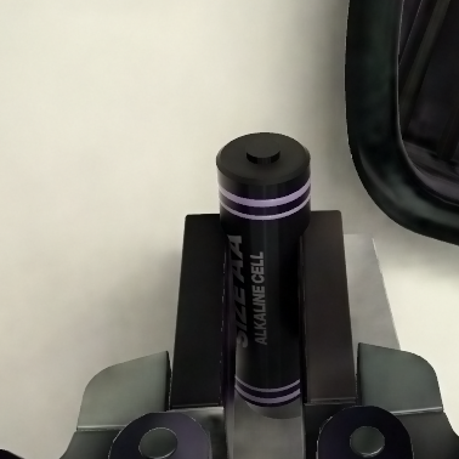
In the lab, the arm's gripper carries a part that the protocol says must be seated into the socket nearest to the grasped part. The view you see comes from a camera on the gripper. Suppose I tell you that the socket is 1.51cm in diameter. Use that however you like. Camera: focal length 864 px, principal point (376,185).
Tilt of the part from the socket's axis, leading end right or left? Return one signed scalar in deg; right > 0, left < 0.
0

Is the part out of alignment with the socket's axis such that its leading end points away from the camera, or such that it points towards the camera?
away

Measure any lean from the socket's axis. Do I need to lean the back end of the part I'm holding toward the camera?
No.
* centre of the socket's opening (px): (284,389)
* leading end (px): (272,379)
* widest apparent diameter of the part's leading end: 78 px
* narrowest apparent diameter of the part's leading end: 58 px
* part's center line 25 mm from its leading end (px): (267,276)
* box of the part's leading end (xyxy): [233, 350, 310, 409]
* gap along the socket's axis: 2.6 mm
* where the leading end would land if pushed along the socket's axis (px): (272,389)
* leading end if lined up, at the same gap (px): (284,378)
